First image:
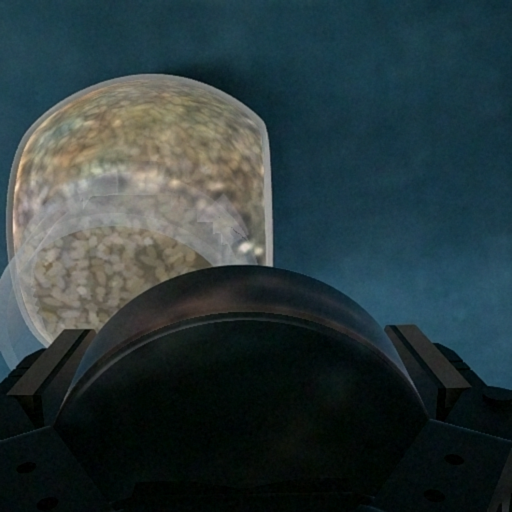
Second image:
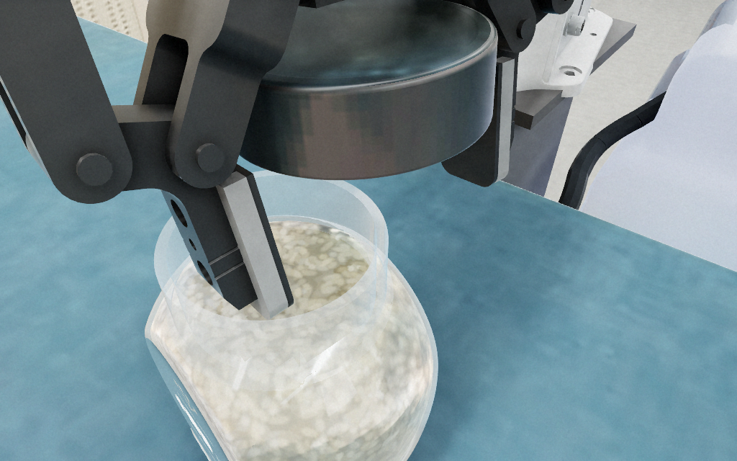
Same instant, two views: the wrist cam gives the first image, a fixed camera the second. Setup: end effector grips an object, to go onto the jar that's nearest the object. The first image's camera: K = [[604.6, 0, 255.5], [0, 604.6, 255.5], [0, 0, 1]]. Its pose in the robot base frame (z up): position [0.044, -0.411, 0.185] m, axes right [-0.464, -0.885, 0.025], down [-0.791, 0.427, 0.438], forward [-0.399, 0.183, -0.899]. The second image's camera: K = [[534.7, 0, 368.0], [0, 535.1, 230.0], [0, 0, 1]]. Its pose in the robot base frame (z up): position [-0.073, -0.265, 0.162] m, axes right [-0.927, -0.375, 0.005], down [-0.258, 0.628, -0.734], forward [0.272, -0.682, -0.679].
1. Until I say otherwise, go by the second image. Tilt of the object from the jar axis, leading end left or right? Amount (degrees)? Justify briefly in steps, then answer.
Leading end at (357, 112)
10 mm back along its center line: (354, 73)
If it were straight, that would be at (357, 74)
The difference has a component of 2.3 px left
At about 4.2 px/mm, that's 2.3 / 4.2 = 0.5 mm
Its tail end leans asin(0.5 / 10) = 3° that way, so its leading end points right
=> 3 deg right
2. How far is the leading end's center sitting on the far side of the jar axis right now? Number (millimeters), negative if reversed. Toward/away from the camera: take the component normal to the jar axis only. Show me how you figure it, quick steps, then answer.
The second image: leading end at (357, 112), jar at (273, 237)
The first image: leading end at (241, 421), jar at (125, 332)
Let g be the gap along the axis, d the offset away from the second image's camera, and s the offset to the right in the second image
s ≈ 23.9 mm
In the second image it looks 27.5 mm out along the axis: 0.73 g + 0.67 d - 0.08 s = 27.5
In the first image it looks 10.5 mm out along the axis: 0.57 g - 0.8 d + 0.2 s = 10.5
Solving: g = 28.3 mm, d = 13.0 mm
=> 13.0
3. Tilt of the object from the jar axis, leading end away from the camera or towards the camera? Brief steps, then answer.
Leading end at (357, 112)
10 mm back along its center line: (354, 73)
If it were straight, that would be at (357, 74)
The difference has a component of 2.2 px away from the camera
At about 2.0 px/mm, that's 2.2 / 2.0 = 1.1 mm
Its tail end leans asin(1.1 / 10) = 6° that way, so its leading end points towards the camera
=> towards
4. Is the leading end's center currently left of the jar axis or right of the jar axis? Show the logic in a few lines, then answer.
Leading end at (357, 112), jar at (273, 237)
Gap along the axis ≈ 28.2 mm
Pushed straight on, it lands at (358, 199)
Its miss has a component of 87.6 px right
Scale that way ≈ 3.66 px/mm
Offset = 87.6 / 3.66 = 23.9 mm
=> right
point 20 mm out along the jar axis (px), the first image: (109, 386)
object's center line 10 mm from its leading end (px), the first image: (242, 453)
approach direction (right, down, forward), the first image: [-0.03, -0.44, 0.90]
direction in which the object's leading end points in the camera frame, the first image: [-0.04, -0.33, 0.94]
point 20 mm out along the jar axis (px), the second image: (263, 176)
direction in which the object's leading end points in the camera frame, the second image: [0.06, 0.80, 0.60]
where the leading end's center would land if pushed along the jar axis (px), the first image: (241, 339)
